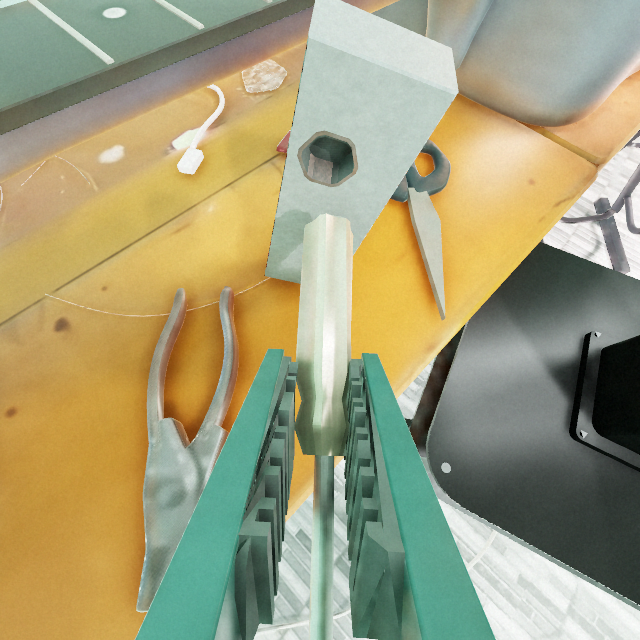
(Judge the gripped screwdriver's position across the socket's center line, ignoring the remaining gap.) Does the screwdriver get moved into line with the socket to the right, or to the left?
left
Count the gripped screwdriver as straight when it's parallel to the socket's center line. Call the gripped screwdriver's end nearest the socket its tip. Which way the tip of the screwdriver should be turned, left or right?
It should be turned to the right.
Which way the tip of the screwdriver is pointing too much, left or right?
It points too much to the left.
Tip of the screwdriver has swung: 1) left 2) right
1
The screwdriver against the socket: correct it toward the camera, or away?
toward the camera
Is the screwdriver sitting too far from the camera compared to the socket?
Yes
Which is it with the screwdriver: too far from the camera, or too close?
Too far from the camera, 7.7 mm.
